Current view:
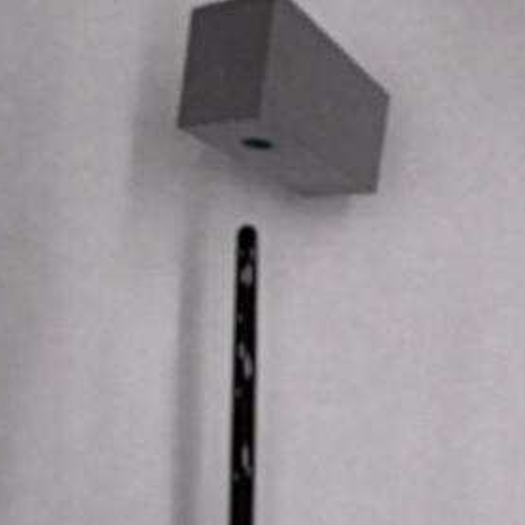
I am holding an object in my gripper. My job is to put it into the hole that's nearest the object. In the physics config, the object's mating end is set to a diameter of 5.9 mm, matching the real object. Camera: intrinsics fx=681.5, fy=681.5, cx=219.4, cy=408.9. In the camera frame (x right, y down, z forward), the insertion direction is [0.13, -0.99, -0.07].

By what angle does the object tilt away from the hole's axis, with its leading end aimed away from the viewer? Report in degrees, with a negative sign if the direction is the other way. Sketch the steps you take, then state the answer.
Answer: If it were straight, the object would be seen about 79° from end-on
It's seen about 80° from end-on
Its back end leans 80 - 79 = 1° away from the viewer, so its leading end points toward the viewer
Final answer: -1
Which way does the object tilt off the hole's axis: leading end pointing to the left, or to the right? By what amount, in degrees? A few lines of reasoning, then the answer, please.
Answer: Leading end at (247, 224)
50 mm back along its center line: (243, 431)
If it were straight, that would be at (219, 430)
The difference has a component of 24.4 px to the right
At about 4.07 px/mm, that's 24.4 / 4.07 = 6.0 mm
Its back end leans asin(6.0 / 50) = 7° that way, so its leading end points to the left
Final answer: 7° left
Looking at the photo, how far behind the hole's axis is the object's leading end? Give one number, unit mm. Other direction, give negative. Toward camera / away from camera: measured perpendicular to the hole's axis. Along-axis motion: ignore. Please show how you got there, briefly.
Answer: Leading end at (247, 224), hole at (257, 144)
Gap along the axis ≈ 18.8 mm
Pushed straight in, it lands at (258, 144)
Its miss has a component of 0.5 px away from the viewer
Scale that way ≈ 1.35 px/mm
Offset = 0.5 / 1.35 = 0.4 mm
Final answer: +0.4
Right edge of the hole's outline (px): (272, 146)
